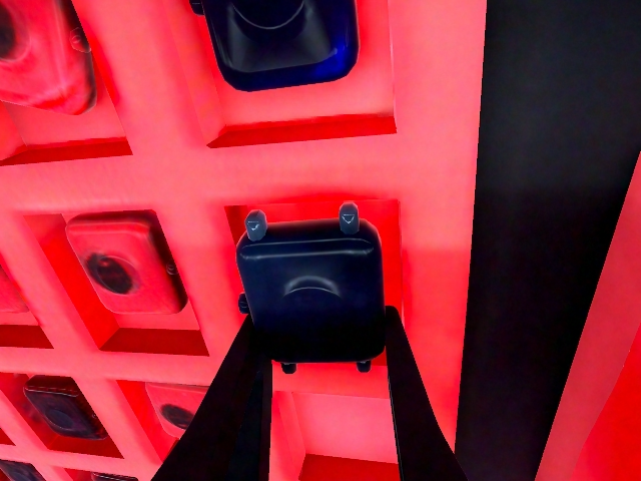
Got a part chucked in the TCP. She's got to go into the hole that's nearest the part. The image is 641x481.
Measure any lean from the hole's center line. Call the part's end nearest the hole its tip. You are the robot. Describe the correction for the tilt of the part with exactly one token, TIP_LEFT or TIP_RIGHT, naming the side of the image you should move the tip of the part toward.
TIP_RIGHT

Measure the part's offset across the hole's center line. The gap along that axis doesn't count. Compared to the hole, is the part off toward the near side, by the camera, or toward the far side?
Toward the near side, 11.2 mm.

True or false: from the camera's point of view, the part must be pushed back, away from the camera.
True

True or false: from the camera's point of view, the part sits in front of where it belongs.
True

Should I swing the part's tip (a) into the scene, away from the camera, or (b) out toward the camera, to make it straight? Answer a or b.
b
